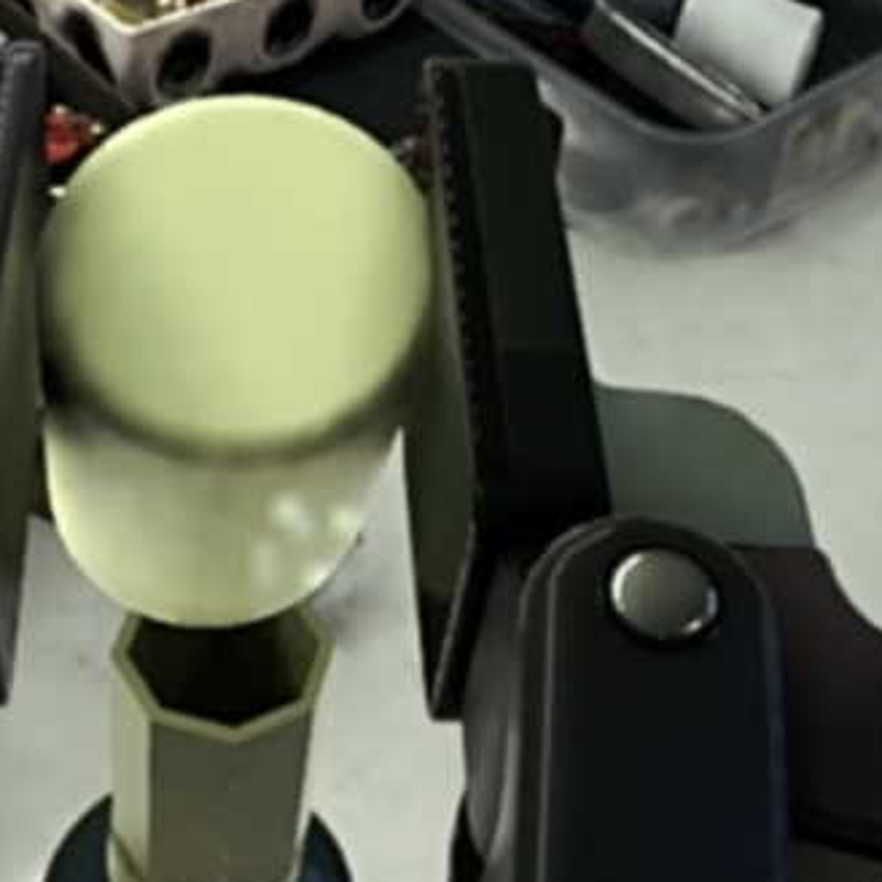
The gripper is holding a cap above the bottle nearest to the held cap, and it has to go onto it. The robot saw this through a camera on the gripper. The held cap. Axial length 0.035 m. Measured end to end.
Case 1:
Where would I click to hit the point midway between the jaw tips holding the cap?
(233, 159)
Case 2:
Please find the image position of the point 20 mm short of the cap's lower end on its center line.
(219, 371)
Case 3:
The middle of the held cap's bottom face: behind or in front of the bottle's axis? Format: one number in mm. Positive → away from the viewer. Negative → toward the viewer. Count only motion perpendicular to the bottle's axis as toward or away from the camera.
-5
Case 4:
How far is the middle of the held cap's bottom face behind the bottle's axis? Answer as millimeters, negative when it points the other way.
-5
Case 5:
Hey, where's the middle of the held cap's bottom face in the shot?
(210, 477)
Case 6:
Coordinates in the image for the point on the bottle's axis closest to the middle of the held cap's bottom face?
(238, 435)
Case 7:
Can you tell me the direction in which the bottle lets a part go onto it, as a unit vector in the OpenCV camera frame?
[-0.05, 0.73, 0.68]
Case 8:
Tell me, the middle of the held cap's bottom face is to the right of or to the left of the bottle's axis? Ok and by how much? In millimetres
2 mm left
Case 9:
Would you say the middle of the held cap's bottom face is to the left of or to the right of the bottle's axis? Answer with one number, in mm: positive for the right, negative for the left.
-2
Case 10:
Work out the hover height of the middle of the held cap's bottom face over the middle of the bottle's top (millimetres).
28
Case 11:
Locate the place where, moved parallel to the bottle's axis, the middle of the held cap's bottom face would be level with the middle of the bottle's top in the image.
(200, 688)
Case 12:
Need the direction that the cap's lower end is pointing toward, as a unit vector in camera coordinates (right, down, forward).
[-0.05, 0.42, 0.90]
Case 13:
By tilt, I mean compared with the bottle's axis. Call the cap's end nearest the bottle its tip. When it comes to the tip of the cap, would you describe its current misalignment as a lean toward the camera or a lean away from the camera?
Away
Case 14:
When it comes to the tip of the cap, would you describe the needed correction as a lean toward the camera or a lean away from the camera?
Toward
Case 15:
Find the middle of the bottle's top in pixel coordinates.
(224, 648)
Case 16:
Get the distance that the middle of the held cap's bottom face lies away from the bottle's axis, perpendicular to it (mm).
5
